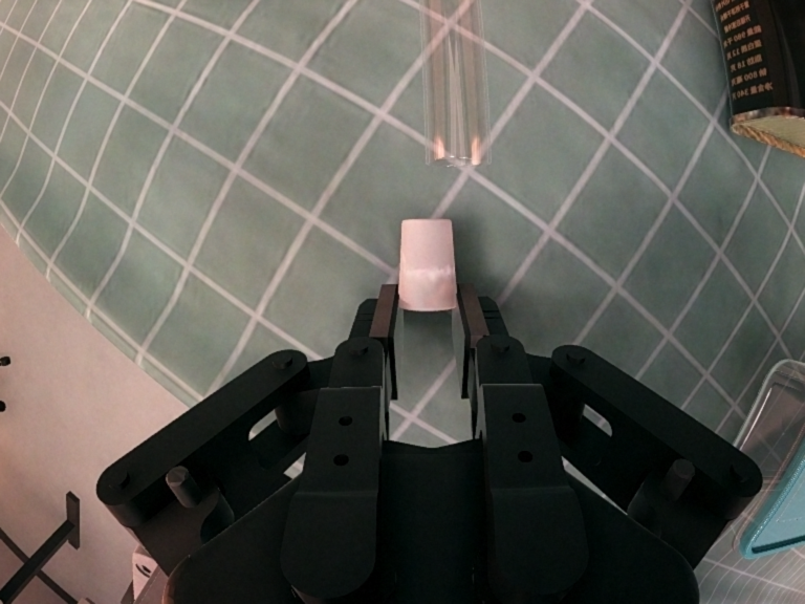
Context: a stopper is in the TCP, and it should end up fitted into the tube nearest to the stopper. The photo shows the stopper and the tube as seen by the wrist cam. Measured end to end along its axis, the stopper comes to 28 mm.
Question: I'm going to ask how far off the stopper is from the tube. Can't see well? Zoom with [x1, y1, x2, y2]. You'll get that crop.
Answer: [350, 80, 610, 340]
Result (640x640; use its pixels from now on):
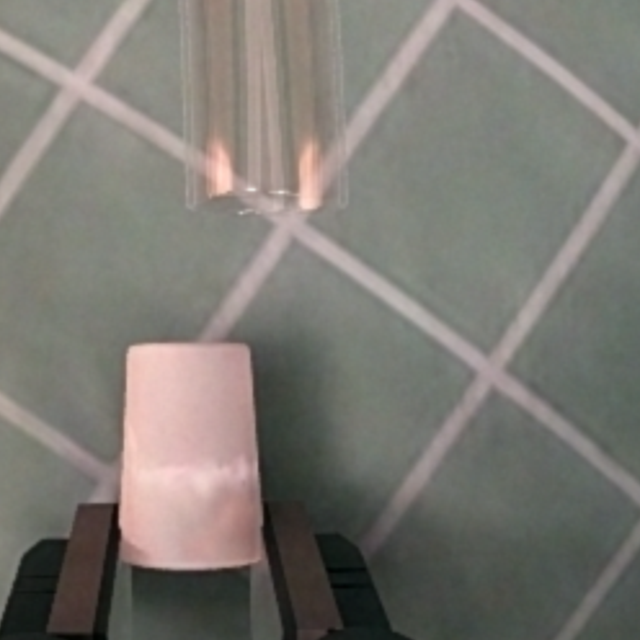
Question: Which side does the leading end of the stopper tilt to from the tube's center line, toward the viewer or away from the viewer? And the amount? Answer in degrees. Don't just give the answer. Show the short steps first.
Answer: If it were straight, the stopper would be seen about 91° from end-on
It's seen about 87° from end-on
Its rear end leans 91 - 87 = 4° toward the viewer, so its leading end points away from the viewer
Final answer: 4 deg away
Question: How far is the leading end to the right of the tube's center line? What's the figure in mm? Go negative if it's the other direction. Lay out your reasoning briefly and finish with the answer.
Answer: Leading end at (188, 344), tube at (267, 206)
Gap along the axis ≈ 17.3 mm
Pushed straight in, it lands at (185, 213)
Its miss has a component of 82.1 px to the left
Scale that way ≈ 7.93 px/mm
Offset = 82.1 / 7.93 = 10.4 mm
Final answer: -10.4
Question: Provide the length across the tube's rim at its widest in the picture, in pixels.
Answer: 147
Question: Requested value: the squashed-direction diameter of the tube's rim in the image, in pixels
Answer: 18
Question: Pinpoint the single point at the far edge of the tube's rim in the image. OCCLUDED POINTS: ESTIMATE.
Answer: (264, 214)
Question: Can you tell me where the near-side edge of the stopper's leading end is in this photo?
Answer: (185, 342)
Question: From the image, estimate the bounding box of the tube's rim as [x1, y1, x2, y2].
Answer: [193, 196, 340, 214]
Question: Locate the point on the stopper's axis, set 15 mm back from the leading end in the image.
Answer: (190, 459)
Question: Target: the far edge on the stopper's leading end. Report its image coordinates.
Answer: (191, 347)
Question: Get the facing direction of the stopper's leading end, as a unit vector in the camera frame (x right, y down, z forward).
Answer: [-0.02, -0.99, -0.17]
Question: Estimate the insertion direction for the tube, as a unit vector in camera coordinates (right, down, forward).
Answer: [-0.03, -0.97, -0.23]
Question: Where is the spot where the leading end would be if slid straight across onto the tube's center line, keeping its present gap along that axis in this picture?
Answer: (270, 345)
